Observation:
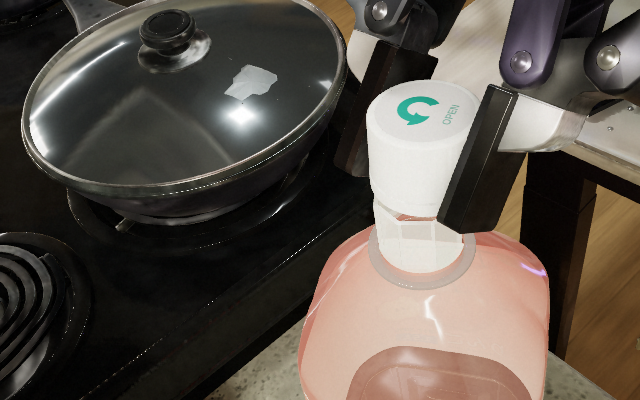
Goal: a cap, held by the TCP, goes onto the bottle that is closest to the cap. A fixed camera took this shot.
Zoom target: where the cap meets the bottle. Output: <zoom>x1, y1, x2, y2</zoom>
<zoom>320, 60, 510, 250</zoom>
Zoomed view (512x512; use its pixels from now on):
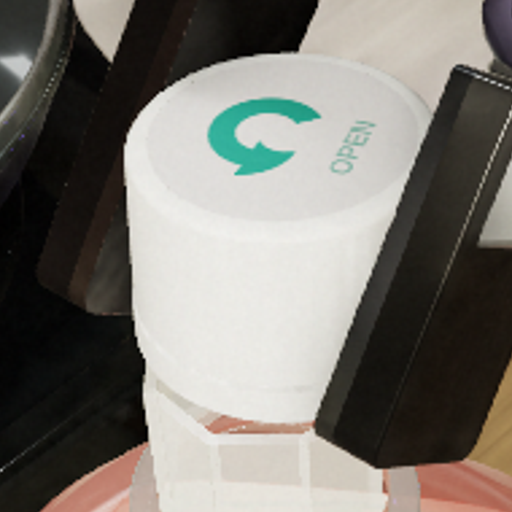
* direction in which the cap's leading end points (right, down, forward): [0.12, 0.73, 0.68]
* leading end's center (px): [285, 317]
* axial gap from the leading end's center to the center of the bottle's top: 4.3 mm
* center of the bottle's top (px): [262, 356]
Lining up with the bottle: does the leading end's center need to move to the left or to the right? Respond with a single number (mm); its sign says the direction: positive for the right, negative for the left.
-2.6
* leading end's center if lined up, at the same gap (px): [260, 327]
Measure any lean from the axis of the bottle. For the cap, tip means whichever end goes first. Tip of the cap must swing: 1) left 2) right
2
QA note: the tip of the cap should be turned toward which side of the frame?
Right
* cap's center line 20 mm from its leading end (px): [282, 161]
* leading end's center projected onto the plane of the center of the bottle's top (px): [286, 345]
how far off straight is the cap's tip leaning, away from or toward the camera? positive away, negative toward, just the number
-4°
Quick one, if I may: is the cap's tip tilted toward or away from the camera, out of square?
Toward
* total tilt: 4°
